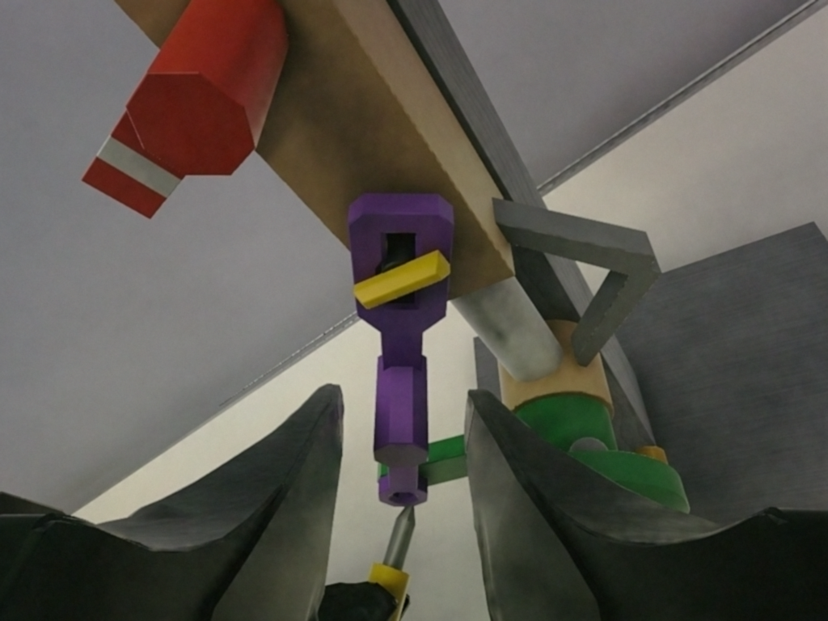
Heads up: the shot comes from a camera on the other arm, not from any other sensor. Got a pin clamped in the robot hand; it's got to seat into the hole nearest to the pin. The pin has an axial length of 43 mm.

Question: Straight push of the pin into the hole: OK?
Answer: No. Swing the pin's tail end 17° right and 12° closer to the camera, pivoting on its leading end. Shift the pin 2.8 mm left and 1.2 mm closer to the camera. Then slide it straight in.
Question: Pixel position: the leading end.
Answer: (410, 504)
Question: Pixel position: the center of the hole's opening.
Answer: (403, 497)
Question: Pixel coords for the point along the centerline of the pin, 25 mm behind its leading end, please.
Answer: (389, 577)
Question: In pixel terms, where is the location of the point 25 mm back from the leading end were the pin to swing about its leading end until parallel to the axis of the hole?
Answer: (411, 578)
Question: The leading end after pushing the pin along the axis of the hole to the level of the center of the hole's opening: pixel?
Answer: (410, 498)
